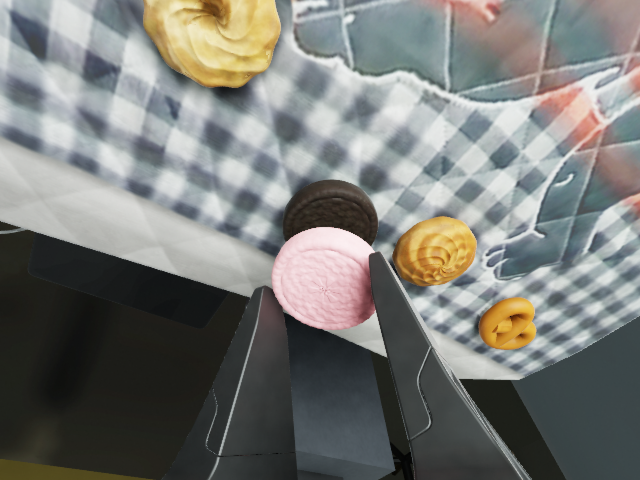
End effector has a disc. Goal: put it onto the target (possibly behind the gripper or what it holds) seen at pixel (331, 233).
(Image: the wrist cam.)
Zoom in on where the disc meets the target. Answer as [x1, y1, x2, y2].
[200, 130, 430, 360]
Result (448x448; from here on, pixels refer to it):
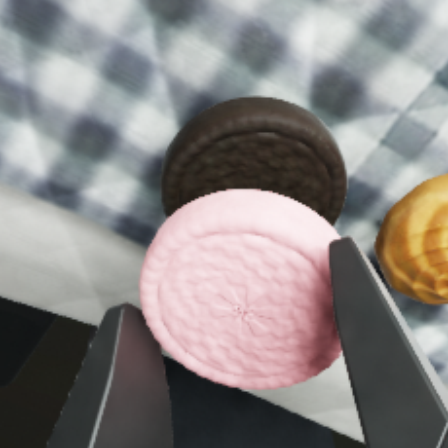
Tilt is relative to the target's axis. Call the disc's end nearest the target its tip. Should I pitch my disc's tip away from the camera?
No.
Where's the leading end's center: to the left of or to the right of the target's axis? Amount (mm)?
Left, 3 mm
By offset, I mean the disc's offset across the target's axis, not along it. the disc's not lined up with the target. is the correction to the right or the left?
to the right
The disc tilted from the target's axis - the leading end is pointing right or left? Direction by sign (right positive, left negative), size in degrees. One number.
13
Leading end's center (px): (252, 278)
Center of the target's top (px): (255, 200)
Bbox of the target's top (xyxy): [162, 118, 345, 269]
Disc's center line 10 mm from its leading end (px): (243, 311)
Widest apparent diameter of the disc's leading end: 209 px
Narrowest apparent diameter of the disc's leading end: 168 px
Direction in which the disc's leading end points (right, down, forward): [0.18, -0.49, 0.85]
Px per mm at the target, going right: 4.5
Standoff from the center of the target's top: 25 mm
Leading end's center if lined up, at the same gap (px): (268, 278)
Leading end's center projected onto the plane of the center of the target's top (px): (242, 200)
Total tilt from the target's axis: 16°
